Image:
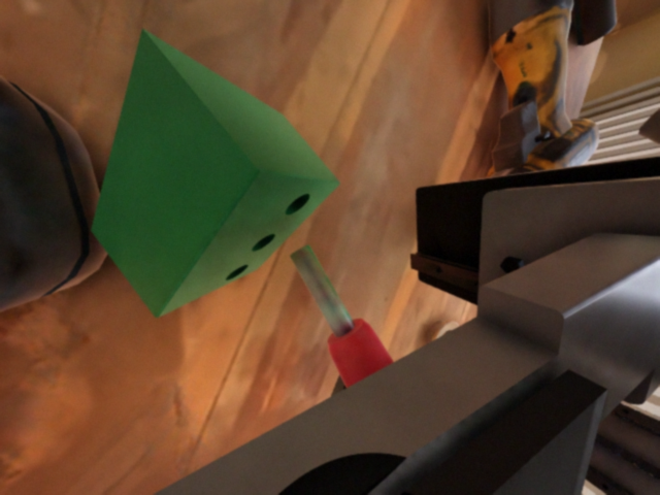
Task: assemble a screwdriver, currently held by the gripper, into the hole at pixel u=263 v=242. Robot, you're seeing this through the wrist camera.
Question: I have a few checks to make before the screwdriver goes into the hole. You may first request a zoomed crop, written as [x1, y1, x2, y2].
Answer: [230, 190, 380, 340]
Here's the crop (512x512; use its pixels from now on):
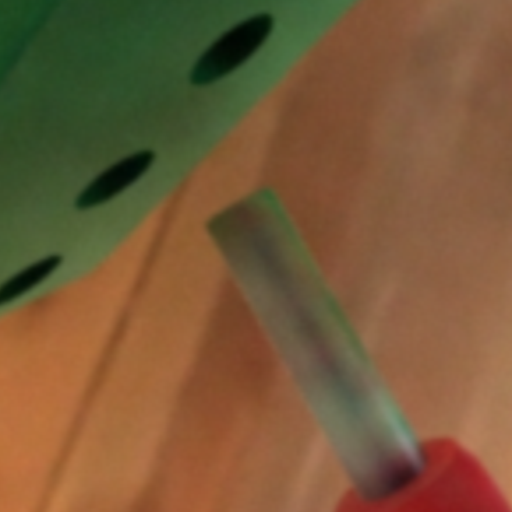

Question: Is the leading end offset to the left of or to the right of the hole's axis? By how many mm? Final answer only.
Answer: right, 8 mm

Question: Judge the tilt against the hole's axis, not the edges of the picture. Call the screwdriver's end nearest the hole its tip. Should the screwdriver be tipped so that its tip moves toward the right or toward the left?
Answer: Its tip should move toward the left.

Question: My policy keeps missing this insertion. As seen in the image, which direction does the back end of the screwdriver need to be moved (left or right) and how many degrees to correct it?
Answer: Right, 9 degrees
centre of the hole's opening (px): [116, 180]
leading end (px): [237, 206]
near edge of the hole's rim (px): [105, 170]
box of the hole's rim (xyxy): [74, 150, 155, 209]
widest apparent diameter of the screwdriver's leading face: 78 px
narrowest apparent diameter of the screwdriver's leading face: 10 px
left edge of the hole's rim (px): [76, 209]
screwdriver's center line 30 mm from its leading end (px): [388, 469]
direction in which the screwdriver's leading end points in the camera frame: [-0.50, -0.86, 0.06]
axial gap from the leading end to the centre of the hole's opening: 10 mm
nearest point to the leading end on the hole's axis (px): [176, 254]
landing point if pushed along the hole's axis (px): [178, 132]
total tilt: 9 degrees
